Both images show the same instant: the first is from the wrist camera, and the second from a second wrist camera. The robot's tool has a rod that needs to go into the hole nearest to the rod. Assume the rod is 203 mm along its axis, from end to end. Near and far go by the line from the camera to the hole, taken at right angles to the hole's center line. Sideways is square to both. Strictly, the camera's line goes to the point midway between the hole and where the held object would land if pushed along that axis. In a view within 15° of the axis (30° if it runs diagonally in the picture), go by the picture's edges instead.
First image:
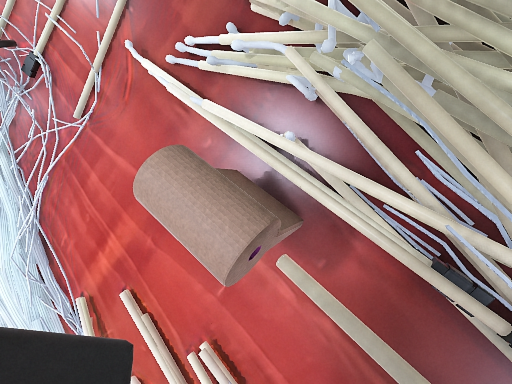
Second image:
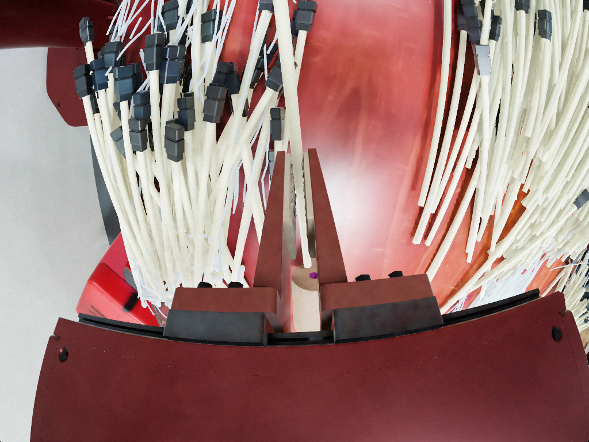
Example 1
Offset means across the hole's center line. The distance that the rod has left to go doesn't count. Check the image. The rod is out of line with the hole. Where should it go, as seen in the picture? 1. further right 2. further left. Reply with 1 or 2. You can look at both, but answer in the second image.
1
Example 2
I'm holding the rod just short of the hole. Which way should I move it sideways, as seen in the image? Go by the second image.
Right.
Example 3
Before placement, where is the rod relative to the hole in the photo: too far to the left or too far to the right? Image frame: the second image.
It's too far to the left.
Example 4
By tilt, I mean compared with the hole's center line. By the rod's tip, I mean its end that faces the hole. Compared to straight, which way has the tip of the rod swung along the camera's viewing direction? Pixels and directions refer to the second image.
Away from the camera
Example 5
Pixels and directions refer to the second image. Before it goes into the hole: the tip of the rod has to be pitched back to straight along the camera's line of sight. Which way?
Toward the lens
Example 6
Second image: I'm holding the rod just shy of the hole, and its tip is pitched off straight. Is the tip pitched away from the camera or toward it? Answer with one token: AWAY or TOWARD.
AWAY
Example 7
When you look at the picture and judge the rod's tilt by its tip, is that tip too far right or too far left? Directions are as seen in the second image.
The tip is too far right.
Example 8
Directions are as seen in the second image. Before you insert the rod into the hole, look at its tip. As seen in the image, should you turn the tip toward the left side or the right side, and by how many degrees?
The left side, 3 degrees
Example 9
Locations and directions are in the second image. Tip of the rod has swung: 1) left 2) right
2
